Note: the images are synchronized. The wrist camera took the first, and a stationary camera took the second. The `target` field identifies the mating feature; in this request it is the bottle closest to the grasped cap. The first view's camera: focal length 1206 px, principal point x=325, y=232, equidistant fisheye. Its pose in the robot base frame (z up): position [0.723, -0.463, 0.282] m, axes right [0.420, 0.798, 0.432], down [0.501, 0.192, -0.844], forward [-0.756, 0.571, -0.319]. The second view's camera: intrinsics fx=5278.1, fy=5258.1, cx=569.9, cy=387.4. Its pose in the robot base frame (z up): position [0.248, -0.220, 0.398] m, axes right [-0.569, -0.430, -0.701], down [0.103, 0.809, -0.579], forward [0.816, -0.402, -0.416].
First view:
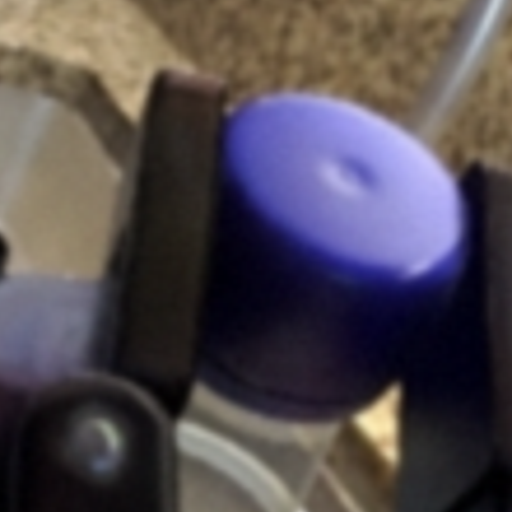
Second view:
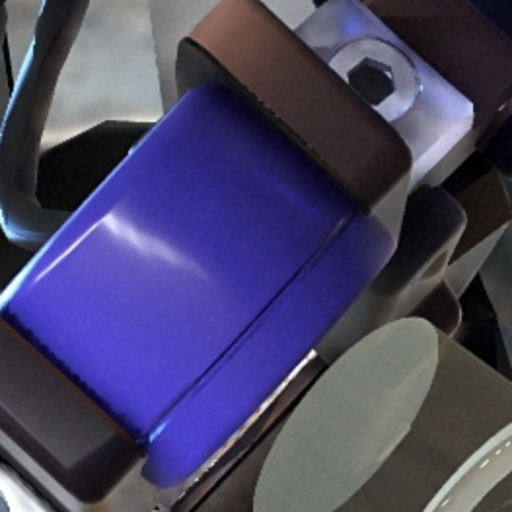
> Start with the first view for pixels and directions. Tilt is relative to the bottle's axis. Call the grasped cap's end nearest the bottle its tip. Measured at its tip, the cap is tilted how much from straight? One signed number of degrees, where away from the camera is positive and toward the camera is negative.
+19°
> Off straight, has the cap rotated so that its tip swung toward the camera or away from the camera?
Away from the camera
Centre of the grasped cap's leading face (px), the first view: x=274, y=320
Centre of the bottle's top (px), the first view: x=250, y=377
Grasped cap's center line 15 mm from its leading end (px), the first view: x=324, y=224
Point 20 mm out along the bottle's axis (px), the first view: x=327, y=227
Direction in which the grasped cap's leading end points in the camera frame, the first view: [-0.37, 0.70, 0.61]
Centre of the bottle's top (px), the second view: x=344, y=425
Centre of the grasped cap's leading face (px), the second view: x=283, y=368
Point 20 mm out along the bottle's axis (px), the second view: x=173, y=287
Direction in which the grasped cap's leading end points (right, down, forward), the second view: [0.73, 0.68, 0.10]
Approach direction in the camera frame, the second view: [0.70, 0.58, 0.42]
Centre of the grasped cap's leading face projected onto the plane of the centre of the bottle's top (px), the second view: x=348, y=420
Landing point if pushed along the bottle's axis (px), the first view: x=246, y=376
